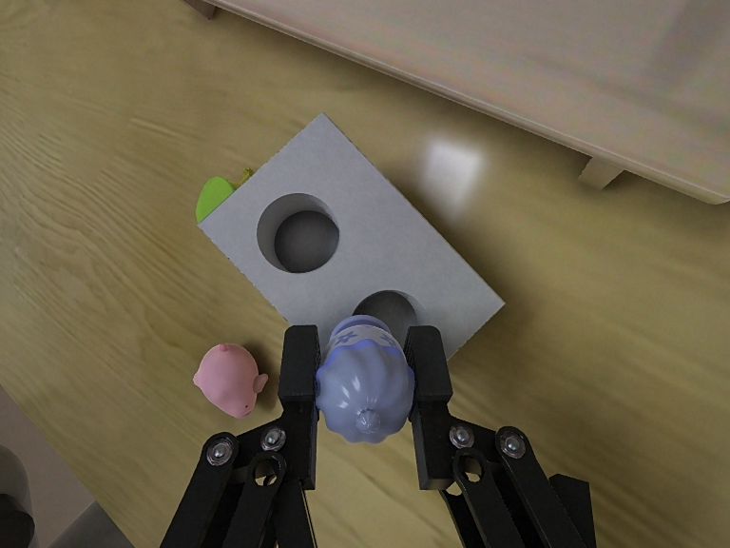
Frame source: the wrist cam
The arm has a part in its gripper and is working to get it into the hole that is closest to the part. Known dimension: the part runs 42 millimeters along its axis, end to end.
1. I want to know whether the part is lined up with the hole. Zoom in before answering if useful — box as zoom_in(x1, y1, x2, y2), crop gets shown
zoom_in(250, 250, 520, 520)
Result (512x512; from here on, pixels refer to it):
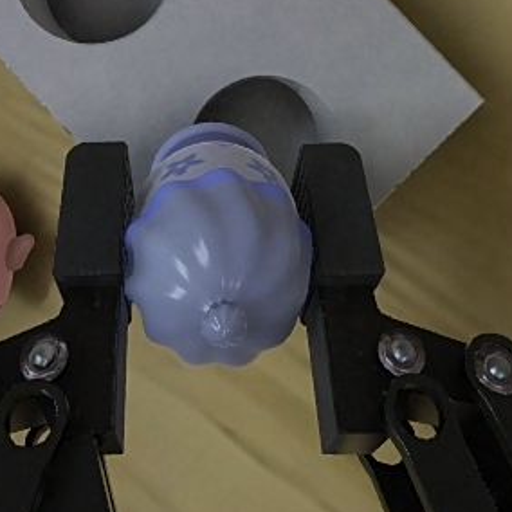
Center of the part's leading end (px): (211,180)
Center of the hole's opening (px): (266,153)
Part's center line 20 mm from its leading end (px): (216,236)
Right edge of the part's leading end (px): (272,179)
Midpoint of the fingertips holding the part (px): (213,193)
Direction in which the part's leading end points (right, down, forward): [-0.04, -0.18, 0.98]

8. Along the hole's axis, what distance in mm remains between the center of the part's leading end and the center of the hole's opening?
Can't tell exactly from nearly end-on: about 0 to 7 mm. A side view would settle it.
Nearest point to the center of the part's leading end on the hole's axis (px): (268,156)
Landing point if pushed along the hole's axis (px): (210,176)
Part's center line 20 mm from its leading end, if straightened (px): (214,202)

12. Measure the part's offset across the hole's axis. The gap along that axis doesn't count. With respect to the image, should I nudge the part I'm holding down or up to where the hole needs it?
up

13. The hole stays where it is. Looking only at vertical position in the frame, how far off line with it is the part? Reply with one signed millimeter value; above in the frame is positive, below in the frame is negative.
-3.8 mm

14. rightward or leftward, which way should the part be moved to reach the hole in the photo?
rightward

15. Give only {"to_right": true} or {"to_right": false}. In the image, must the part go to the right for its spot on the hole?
{"to_right": true}

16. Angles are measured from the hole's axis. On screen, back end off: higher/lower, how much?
Lower, 13°

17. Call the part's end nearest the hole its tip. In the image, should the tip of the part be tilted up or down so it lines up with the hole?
down
